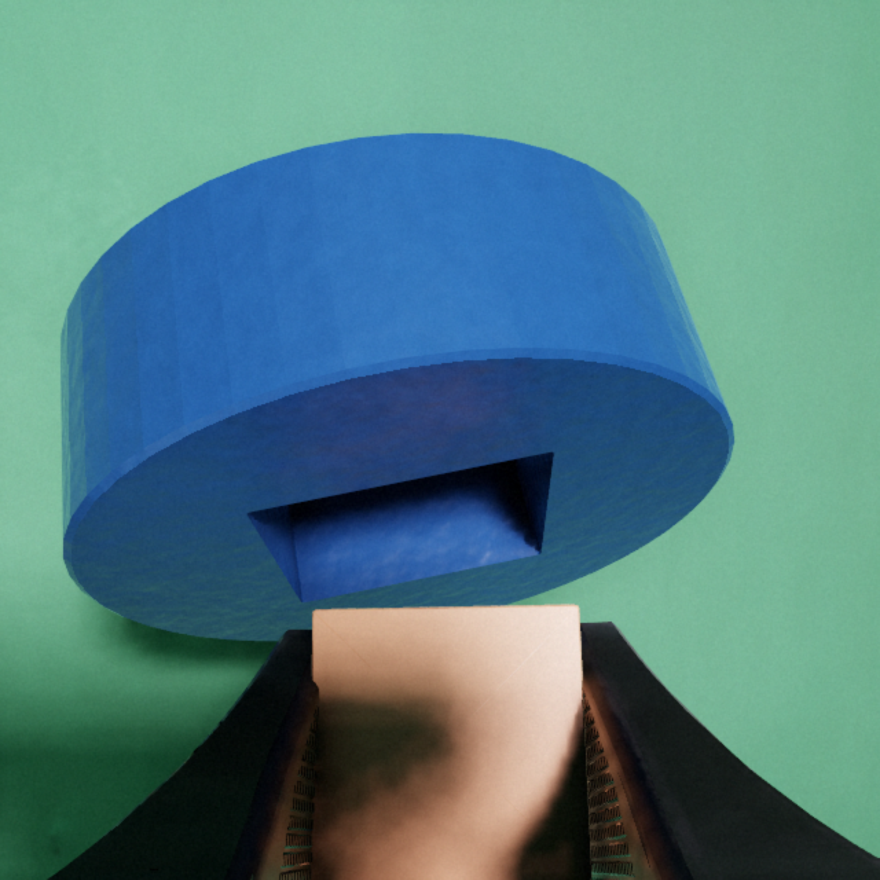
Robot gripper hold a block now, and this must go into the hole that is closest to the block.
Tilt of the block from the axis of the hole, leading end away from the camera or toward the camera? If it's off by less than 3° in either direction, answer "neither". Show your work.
If it were straight, the block would be seen about 73° from end-on
It's seen about 89° from end-on
Its back end leans 89 - 73 = 16° away from the camera, so its leading end points toward the camera
Answer: Toward
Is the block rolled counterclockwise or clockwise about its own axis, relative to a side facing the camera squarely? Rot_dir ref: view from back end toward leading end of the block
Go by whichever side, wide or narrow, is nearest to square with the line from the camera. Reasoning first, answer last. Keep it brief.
Across its leading end, its midline runs from [331, 612] to [567, 607]
Square to the camera, that would run from [330, 611] to [567, 607]
So it's rolled about 2° counterclockwise
Answer: Counterclockwise
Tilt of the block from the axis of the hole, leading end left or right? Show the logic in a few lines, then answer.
Leading end at [448, 609]
20 mm back along its center line: [451, 771]
If it were straight, that would be at [481, 768]
The difference has a component of 29.7 px left
At about 8.16 px/mm, that's 29.7 / 8.16 = 3.6 mm
Its back end leans asin(3.6 / 20) = 10° that way, so its leading end points right
Answer: Right
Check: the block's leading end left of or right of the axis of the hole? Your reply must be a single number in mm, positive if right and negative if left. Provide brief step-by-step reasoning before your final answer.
Leading end at [448, 609], hole at [412, 536]
Gap along the axis ≈ 10.3 mm
Pushed straight in, it lands at [433, 537]
Its miss has a component of 20.4 px right
Scale that way ≈ 7.5 px/mm
Offset = 20.4 / 7.5 = 2.7 mm
Answer: 2.7
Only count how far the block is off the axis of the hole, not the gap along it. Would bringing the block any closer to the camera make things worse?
No
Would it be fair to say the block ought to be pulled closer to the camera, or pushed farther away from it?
pulled
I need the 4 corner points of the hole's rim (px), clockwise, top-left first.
[245, 512], [554, 451], [540, 554], [301, 603]
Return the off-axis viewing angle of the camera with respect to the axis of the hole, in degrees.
69°
